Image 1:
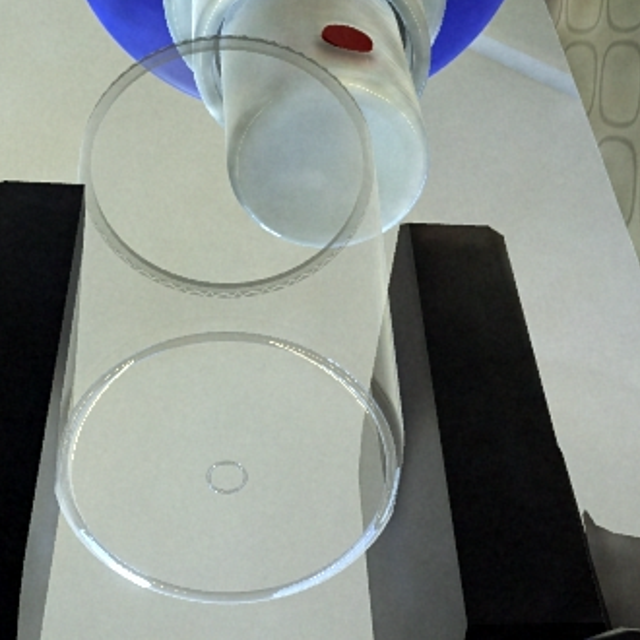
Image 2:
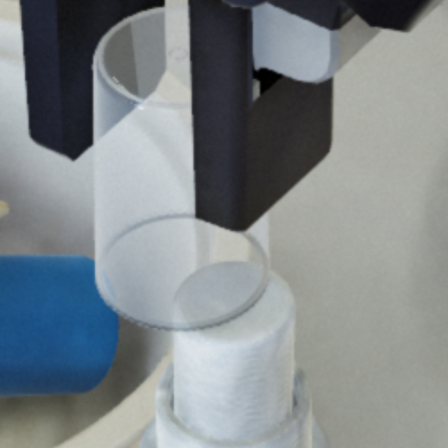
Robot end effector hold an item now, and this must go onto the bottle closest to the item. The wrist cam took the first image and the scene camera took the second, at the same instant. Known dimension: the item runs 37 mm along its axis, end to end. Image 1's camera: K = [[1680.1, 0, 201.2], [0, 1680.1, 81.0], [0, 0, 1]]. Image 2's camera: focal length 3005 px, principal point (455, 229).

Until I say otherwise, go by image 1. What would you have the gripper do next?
Move the item 8.0 mm to the right. Then slide it straight on.
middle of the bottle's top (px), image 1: (329, 168)
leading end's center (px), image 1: (226, 168)
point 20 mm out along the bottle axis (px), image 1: (346, 318)
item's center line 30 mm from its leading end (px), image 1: (226, 405)
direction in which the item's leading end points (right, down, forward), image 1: [0.01, -0.44, 0.90]
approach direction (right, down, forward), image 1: [0.01, -0.47, 0.88]
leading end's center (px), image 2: (182, 271)
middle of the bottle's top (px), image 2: (233, 300)
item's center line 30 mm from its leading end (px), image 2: (179, 96)
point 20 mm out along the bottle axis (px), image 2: (231, 188)
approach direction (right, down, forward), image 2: [-0.04, 0.73, 0.69]
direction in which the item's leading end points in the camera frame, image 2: [-0.05, 0.74, 0.67]
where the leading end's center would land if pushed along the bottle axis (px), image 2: (182, 276)
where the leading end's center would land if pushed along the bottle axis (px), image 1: (226, 162)

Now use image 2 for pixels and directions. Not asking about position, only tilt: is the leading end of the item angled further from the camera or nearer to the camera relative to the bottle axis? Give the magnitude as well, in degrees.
nearer, 1°
